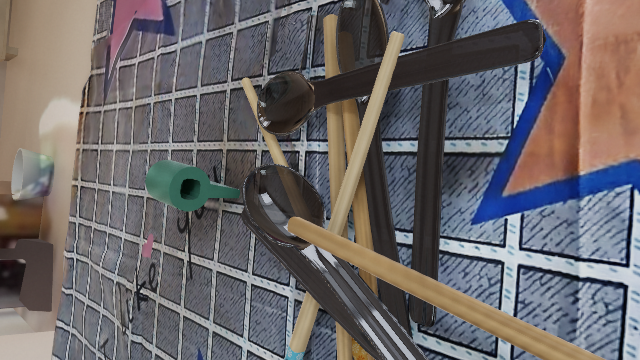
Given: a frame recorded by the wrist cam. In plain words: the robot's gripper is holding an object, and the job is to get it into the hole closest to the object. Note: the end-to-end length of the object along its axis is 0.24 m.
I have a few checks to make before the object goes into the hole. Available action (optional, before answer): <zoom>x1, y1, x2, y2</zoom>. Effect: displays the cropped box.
<zoom>140, 90, 400, 350</zoom>
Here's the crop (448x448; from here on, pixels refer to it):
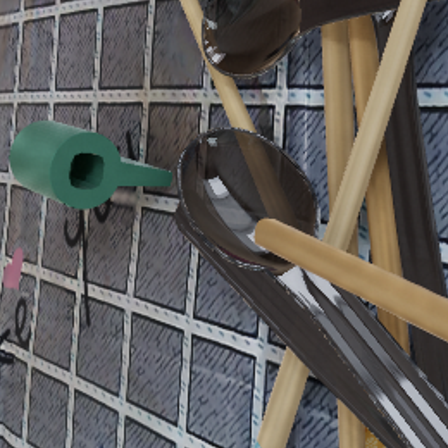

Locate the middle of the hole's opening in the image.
(86, 171)

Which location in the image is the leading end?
(264, 231)

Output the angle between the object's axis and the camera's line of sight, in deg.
36 degrees

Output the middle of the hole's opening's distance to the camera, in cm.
34.8 cm

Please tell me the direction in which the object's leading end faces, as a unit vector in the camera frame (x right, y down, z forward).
[-0.57, -0.20, 0.80]

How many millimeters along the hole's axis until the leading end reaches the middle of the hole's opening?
110 mm

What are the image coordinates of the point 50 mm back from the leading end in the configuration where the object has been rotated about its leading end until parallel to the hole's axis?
(396, 277)

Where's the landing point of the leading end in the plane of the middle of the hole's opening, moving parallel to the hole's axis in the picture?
(80, 167)

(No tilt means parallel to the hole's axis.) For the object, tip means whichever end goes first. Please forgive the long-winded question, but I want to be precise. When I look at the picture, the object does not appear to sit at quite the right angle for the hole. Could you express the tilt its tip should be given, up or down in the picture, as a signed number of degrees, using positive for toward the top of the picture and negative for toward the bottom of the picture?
-4°

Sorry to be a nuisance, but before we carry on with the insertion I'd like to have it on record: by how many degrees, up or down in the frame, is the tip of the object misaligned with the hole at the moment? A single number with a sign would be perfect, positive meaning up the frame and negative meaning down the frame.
+4°

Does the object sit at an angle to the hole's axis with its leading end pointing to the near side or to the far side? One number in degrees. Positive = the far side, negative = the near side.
+1

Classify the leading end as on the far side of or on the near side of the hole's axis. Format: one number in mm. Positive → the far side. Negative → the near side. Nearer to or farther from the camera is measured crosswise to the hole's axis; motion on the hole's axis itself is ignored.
-3

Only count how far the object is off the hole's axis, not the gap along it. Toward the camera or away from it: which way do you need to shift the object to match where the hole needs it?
Away
